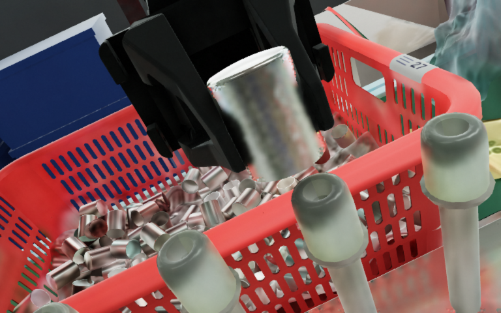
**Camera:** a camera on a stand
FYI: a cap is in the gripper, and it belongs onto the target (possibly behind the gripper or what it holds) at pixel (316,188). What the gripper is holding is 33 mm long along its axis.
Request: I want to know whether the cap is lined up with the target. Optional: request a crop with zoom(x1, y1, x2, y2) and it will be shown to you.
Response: zoom(130, 0, 380, 250)
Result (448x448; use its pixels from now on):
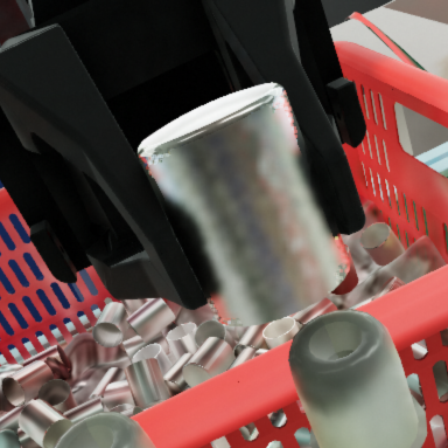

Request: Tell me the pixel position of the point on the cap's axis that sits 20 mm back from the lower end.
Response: [236, 183]

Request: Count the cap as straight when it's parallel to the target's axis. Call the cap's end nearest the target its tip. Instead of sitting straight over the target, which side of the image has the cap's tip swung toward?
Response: Right

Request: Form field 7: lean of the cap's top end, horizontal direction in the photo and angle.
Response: Left, 2°

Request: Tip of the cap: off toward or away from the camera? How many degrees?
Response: Toward, 12°

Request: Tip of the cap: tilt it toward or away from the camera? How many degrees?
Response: Away, 12°

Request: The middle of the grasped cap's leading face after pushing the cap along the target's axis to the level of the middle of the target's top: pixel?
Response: [305, 348]

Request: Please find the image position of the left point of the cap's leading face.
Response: [213, 313]

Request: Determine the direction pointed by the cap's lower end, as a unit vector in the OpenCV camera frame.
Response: [0.40, 0.85, 0.34]

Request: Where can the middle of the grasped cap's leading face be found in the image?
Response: [280, 285]

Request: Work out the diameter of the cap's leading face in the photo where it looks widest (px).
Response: 147 px

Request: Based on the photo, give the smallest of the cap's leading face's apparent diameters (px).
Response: 56 px

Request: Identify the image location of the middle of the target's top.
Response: [334, 337]
